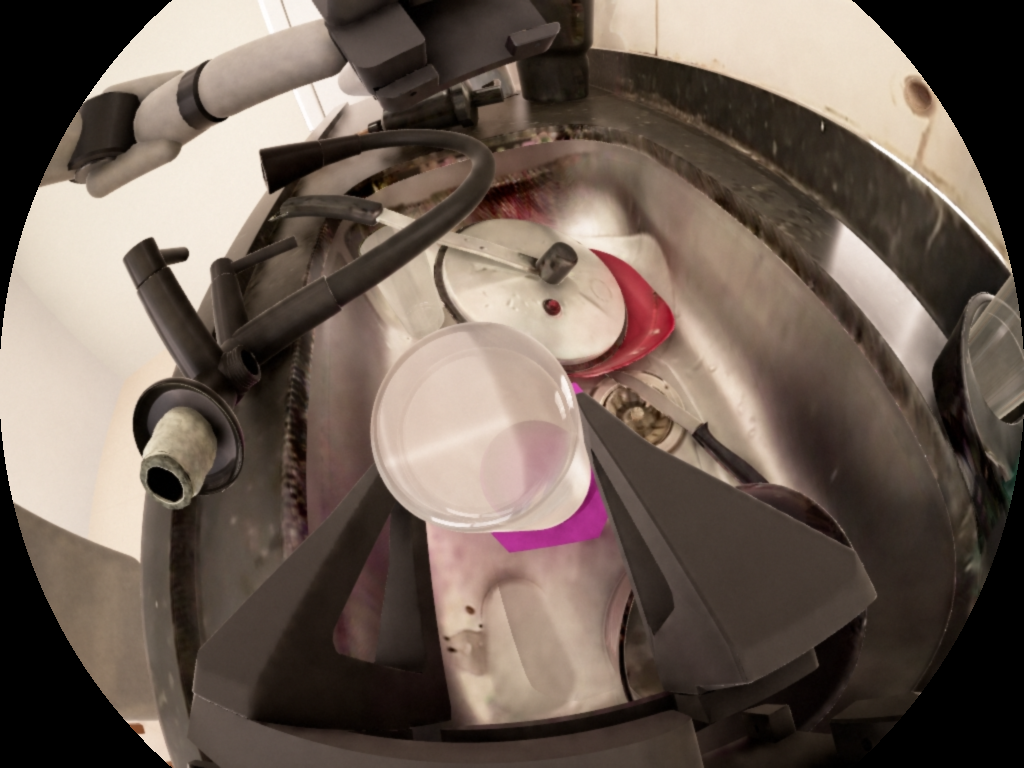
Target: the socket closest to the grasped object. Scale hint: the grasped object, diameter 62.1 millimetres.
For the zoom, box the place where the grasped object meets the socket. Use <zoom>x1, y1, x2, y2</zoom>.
<zoom>340, 278, 830, 768</zoom>
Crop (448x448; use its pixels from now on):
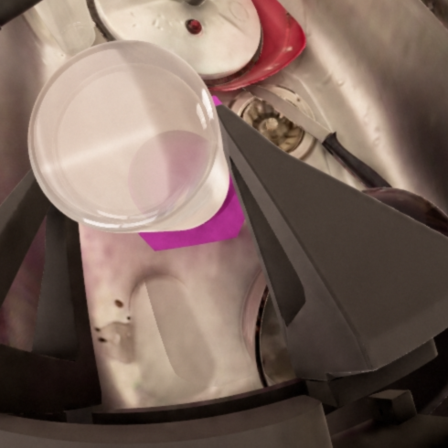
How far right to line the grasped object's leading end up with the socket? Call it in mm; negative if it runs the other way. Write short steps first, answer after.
Leading end at (176, 178), socket at (184, 178)
Gap along the axis ≈ 9.4 mm
Pushed straight in, it lands at (176, 174)
Its miss has a component of 8.0 px left
Scale that way ≈ 1.61 px/mm
Offset = 8.0 / 1.61 = 5.0 mm
Answer: +5.0
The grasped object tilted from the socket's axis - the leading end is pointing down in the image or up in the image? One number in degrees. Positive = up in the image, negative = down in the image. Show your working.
Leading end at (176, 178)
50 mm back along its center line: (167, 171)
If it were straight, that would be at (177, 205)
The difference has a component of 32.1 px up in the image
At about 2.15 px/mm, that's 32.1 / 2.15 = 14.9 mm
Its tail end leans asin(14.9 / 50) = 17° that way, so its leading end points down in the image
Answer: -17
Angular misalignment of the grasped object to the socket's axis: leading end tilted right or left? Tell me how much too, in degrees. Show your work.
Leading end at (176, 178)
50 mm back along its center line: (167, 171)
If it were straight, that would be at (177, 205)
The difference has a component of 10.8 px left
At about 2.27 px/mm, that's 10.8 / 2.27 = 4.8 mm
Its tail end leans asin(4.8 / 50) = 6° that way, so its leading end points right
Answer: 6 deg right
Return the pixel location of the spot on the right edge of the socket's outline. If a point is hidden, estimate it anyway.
(237, 177)
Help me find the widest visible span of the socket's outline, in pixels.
107
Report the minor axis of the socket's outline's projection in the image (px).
102
